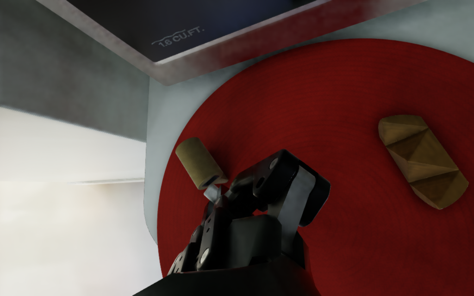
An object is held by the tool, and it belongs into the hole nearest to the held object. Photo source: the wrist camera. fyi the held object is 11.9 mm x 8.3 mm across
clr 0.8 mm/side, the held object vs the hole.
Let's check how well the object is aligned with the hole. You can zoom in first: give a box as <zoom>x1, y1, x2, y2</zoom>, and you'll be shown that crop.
<zoom>140, 130, 240, 230</zoom>
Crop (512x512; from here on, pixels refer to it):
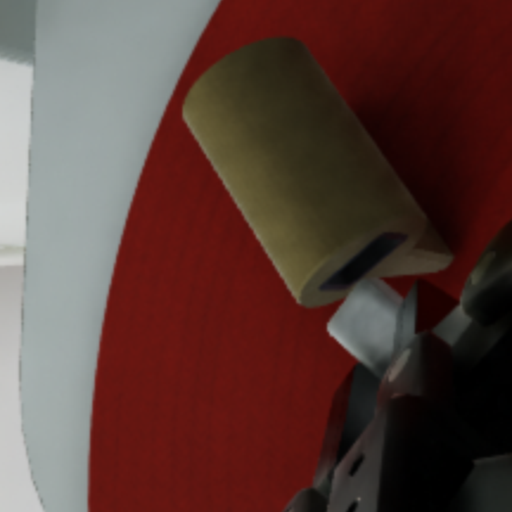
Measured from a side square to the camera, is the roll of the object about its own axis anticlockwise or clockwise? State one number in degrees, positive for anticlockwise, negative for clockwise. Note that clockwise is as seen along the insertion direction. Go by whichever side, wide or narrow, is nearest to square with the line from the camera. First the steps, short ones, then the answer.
Across its leading end, its midline runs from (331, 327) to (370, 274)
Square to the camera, that would run from (327, 326) to (372, 275)
So it's rolled about 17° anticlockwise
So: 17
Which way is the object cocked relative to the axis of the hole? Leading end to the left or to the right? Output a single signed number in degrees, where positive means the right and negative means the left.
-14
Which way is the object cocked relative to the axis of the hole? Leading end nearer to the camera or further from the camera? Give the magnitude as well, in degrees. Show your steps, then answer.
If it were straight, the object would be seen about 74° from end-on
It's seen about 73° from end-on
Its back end leans 74 - 73 = 1° nearer to the camera, so its leading end points further from the camera
So: 1 deg further
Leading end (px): (350, 301)
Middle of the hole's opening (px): (364, 261)
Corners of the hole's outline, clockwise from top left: (324, 284), (379, 237), (403, 240), (350, 285)
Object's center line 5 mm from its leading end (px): (370, 318)
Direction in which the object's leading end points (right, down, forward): [-0.76, -0.58, 0.30]
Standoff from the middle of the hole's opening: 4.6 mm
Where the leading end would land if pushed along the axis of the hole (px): (337, 280)
